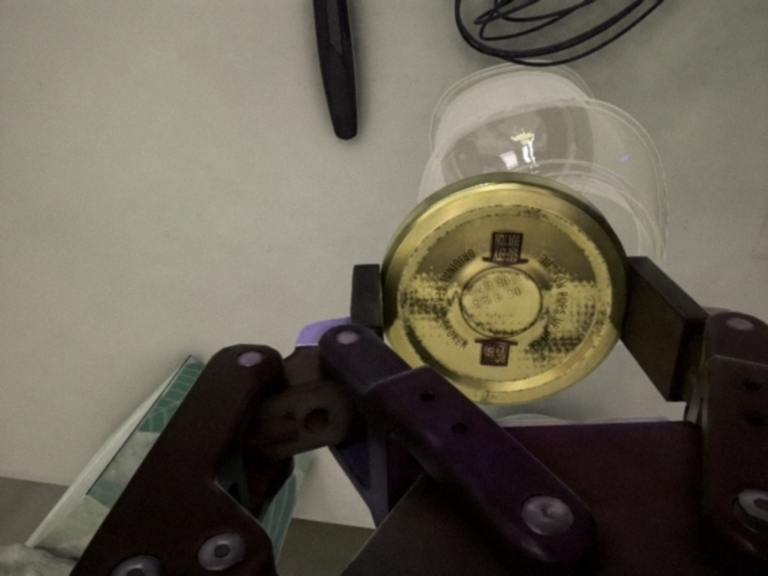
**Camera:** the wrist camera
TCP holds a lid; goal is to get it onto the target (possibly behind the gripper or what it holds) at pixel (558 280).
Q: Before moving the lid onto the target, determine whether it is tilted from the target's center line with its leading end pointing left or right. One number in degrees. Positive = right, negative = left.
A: -1
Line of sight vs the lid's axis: 26°
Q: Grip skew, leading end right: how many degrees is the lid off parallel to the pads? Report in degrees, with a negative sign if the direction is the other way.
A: +7
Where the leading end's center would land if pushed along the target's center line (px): (497, 278)
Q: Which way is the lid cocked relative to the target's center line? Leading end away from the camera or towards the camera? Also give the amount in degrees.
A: 1° away
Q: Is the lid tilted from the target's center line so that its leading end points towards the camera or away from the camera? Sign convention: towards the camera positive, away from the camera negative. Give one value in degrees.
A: -1
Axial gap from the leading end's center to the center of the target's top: 7 mm
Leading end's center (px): (499, 289)
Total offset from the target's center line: 17 mm
